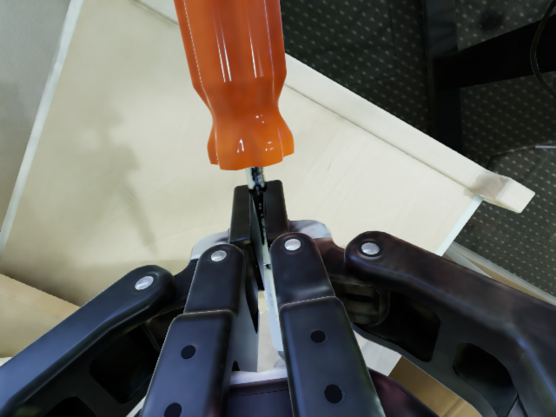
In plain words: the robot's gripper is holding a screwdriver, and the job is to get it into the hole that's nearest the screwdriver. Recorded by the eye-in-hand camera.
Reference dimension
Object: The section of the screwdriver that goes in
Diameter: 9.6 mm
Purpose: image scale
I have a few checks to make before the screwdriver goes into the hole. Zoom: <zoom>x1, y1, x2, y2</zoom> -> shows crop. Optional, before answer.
<zoom>240, 310, 340, 410</zoom>
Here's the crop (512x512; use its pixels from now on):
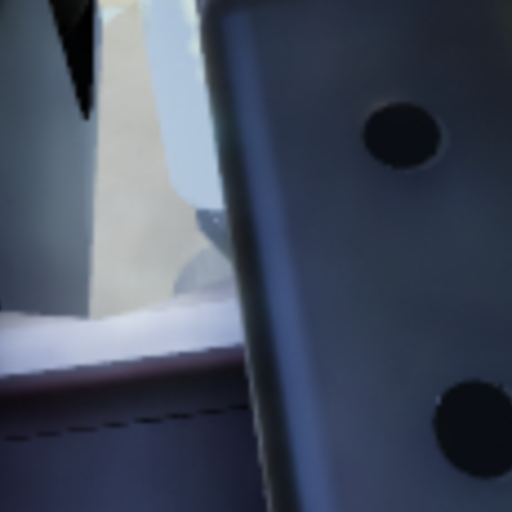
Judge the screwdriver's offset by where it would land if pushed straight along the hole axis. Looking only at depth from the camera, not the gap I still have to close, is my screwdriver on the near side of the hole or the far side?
It's on the near side.
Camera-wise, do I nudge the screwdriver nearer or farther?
farther
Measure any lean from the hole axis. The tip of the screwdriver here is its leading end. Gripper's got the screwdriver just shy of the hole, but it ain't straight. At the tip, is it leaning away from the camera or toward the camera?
Away
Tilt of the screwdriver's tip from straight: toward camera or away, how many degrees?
Away, 10°
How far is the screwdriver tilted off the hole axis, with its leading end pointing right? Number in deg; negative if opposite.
0
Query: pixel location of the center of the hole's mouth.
(241, 288)
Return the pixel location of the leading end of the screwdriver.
(236, 261)
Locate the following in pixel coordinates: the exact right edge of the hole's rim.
(310, 275)
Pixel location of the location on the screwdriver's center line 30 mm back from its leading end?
(198, 29)
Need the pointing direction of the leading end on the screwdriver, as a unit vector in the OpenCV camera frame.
[0.12, 0.89, 0.43]
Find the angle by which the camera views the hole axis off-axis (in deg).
47°
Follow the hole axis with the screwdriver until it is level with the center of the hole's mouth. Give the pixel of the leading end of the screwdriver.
(242, 296)
